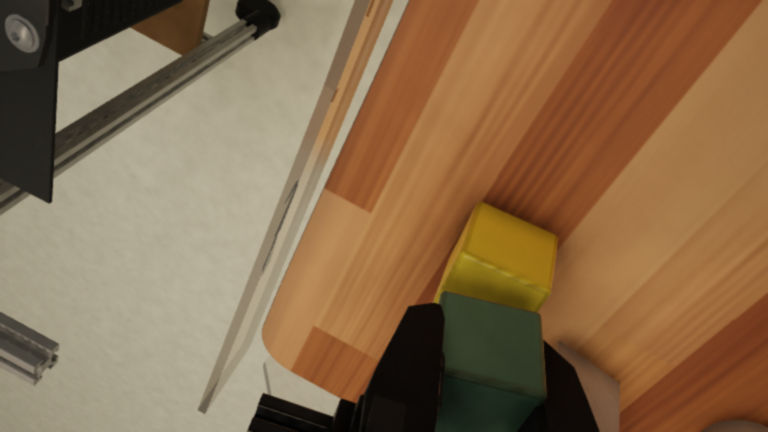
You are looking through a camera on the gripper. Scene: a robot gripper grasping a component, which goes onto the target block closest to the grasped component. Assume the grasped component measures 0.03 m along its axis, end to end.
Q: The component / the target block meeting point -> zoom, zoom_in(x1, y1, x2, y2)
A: zoom_in(360, 152, 640, 432)
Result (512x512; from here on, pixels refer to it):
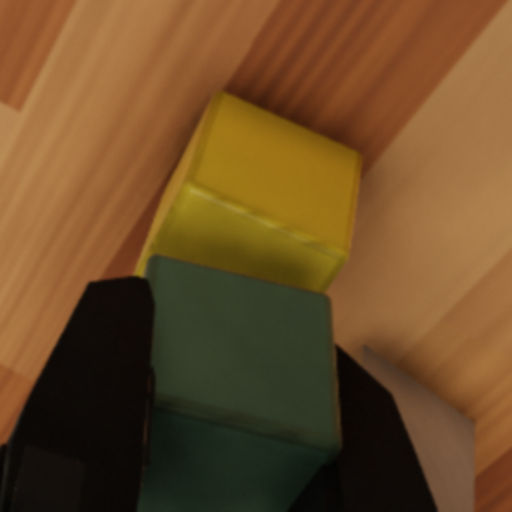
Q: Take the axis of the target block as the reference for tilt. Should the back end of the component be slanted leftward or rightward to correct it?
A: It should be slanted leftward.
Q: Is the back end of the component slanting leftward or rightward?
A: It slants rightward.
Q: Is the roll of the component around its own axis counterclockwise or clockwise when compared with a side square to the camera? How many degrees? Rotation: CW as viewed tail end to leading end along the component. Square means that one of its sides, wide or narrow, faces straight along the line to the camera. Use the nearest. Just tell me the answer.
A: 12° clockwise
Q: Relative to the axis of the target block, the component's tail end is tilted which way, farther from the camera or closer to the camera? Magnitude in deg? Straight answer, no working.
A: 1° closer
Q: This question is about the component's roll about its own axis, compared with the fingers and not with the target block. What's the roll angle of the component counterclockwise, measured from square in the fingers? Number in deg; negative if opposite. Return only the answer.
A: +8
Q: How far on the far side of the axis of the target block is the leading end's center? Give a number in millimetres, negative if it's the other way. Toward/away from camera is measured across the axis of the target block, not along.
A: -0.3
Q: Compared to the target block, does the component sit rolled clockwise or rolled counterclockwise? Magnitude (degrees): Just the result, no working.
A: 8° counterclockwise
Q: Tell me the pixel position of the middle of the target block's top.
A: (232, 277)
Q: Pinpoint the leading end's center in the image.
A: (218, 333)
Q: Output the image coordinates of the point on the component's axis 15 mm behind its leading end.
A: (213, 407)
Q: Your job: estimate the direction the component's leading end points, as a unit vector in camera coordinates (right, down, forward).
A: [0.17, -0.56, 0.81]
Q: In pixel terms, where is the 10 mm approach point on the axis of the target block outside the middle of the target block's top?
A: (221, 319)
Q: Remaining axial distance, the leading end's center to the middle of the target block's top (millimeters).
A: 13.6 mm
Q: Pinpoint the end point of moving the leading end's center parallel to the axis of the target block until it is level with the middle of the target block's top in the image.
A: (233, 276)
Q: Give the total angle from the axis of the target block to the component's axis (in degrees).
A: 8
